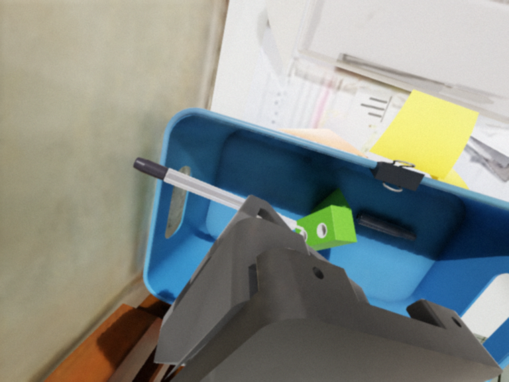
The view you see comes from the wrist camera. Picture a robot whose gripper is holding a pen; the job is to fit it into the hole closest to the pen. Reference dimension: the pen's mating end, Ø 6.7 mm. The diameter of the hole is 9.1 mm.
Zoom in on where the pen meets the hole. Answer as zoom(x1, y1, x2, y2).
zoom(260, 170, 360, 270)
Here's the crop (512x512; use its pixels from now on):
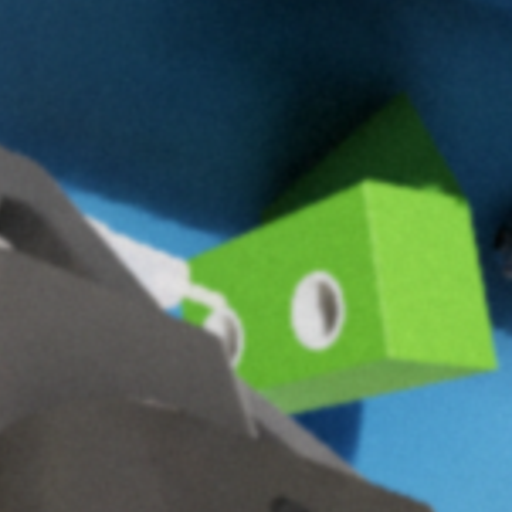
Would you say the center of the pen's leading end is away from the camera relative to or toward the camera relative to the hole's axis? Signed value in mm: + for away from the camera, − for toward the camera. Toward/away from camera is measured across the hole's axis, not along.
-2.3
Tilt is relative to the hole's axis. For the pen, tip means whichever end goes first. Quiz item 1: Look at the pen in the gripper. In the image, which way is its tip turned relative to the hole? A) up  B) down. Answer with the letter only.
B
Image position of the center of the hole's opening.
(316, 310)
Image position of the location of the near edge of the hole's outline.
(338, 313)
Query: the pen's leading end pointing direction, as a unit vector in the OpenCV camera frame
[0.86, 0.37, 0.35]
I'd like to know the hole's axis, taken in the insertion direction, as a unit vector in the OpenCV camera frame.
[0.91, 0.17, 0.38]
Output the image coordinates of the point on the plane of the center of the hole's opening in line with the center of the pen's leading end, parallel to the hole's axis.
(327, 317)
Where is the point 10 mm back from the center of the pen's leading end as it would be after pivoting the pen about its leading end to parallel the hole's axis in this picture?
(163, 296)
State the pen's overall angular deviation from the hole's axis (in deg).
12°
